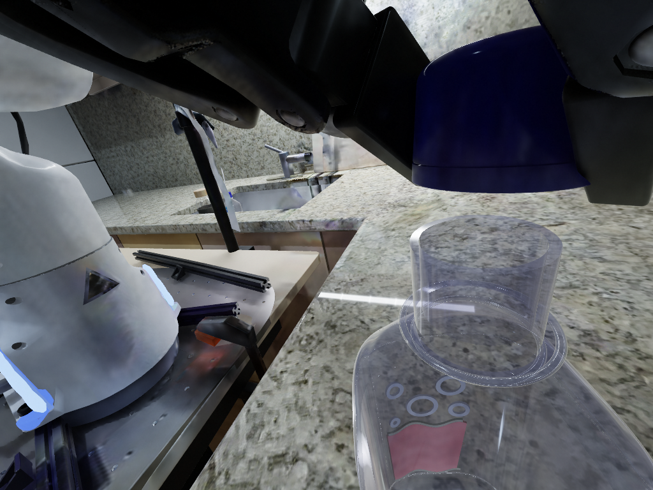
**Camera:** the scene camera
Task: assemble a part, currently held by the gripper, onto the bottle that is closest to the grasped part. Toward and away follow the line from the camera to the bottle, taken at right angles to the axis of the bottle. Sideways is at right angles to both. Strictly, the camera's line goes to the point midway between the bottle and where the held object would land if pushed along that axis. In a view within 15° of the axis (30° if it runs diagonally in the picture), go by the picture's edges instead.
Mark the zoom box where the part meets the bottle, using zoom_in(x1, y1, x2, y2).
zoom_in(220, 0, 600, 380)
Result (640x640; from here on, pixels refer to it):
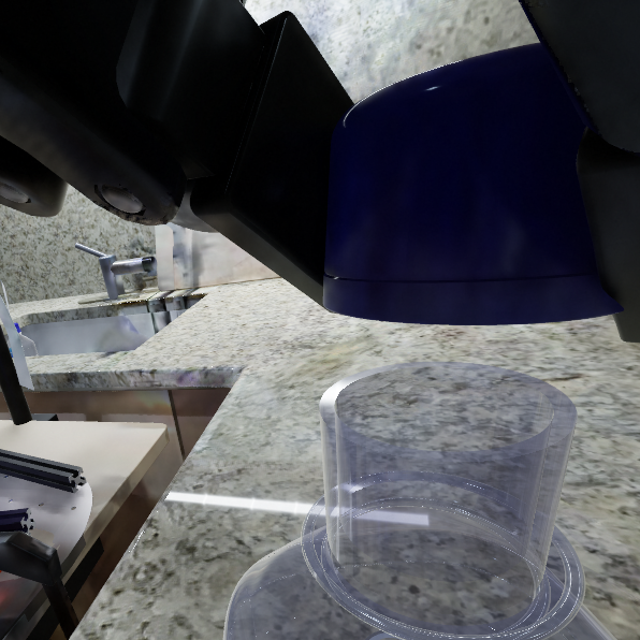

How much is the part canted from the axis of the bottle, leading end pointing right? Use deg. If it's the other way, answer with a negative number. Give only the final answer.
-3

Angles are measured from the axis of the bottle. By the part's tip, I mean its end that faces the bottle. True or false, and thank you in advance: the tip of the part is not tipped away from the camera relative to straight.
True

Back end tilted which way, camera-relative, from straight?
Away from the camera.

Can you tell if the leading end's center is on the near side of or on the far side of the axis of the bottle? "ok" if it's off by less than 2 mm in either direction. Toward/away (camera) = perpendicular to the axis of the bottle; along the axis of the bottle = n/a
far side

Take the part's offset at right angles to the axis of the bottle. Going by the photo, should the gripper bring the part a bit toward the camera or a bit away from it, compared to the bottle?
A bit toward the camera, 10.0 mm.

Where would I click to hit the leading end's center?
(456, 300)

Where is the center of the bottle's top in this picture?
(432, 401)

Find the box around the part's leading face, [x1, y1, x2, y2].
[323, 284, 635, 326]

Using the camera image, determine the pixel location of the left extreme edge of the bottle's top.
(320, 397)

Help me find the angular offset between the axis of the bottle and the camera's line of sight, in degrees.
64

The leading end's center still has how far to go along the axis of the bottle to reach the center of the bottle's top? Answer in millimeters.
9.0 mm

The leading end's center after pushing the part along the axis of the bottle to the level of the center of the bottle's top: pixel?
(451, 368)

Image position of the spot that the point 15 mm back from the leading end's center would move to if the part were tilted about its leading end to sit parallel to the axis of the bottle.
(467, 162)
